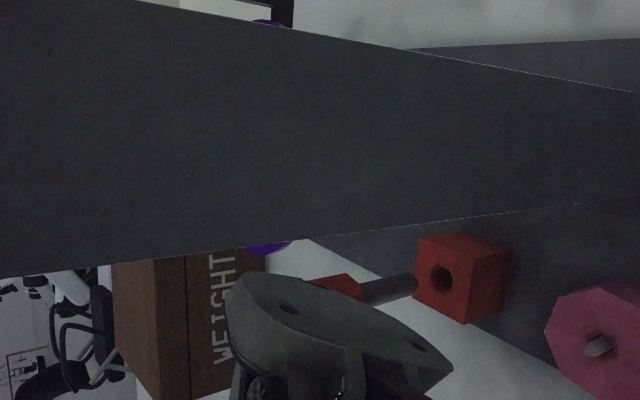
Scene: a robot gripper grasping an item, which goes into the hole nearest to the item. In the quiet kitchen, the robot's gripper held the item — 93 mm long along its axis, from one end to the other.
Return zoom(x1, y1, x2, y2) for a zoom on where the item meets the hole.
zoom(340, 210, 480, 350)
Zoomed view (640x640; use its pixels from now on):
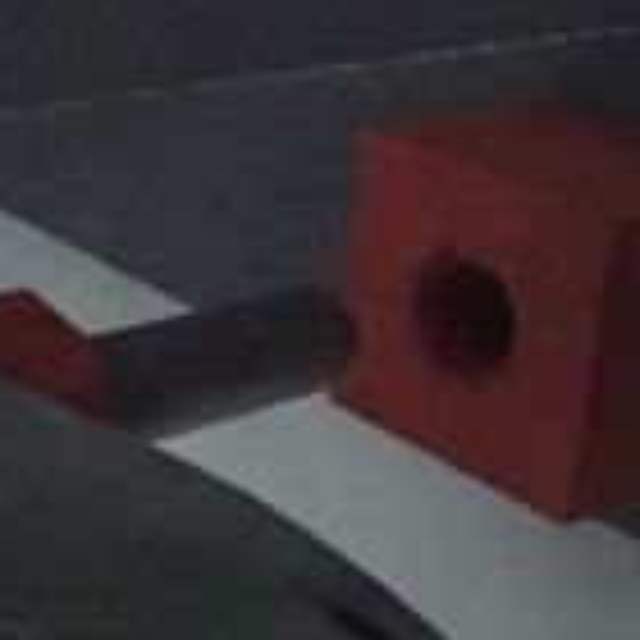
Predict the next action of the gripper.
Swing the item's tail end 13° to the far side, pivoting on its leading end. Move the item 2 mm toward the bottom of the picture and 2 mm to the near side. Then guide it straight in.
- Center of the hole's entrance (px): [459, 318]
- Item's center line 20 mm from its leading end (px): [217, 362]
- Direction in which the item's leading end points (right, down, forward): [0.67, -0.01, 0.74]
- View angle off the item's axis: 32°
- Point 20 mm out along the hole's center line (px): [323, 351]
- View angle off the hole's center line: 42°
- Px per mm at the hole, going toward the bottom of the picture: 10.0
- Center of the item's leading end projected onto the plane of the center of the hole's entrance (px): [440, 306]
